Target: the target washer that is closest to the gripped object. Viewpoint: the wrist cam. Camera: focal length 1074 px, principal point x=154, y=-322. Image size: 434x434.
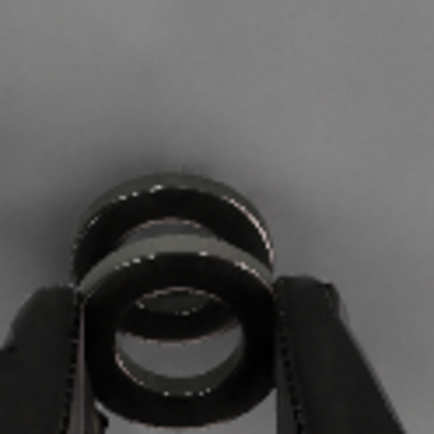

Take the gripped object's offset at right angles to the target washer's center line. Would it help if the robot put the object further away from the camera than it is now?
Yes
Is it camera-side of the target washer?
Yes.
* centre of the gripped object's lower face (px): x=179, y=326
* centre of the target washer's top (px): x=171, y=270
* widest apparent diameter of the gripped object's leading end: 223 px
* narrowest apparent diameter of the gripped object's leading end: 180 px
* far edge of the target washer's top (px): x=172, y=348
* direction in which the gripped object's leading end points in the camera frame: [0.00, -0.26, 0.97]
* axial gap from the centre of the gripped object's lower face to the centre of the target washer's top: 7.8 mm
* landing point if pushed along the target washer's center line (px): x=178, y=253
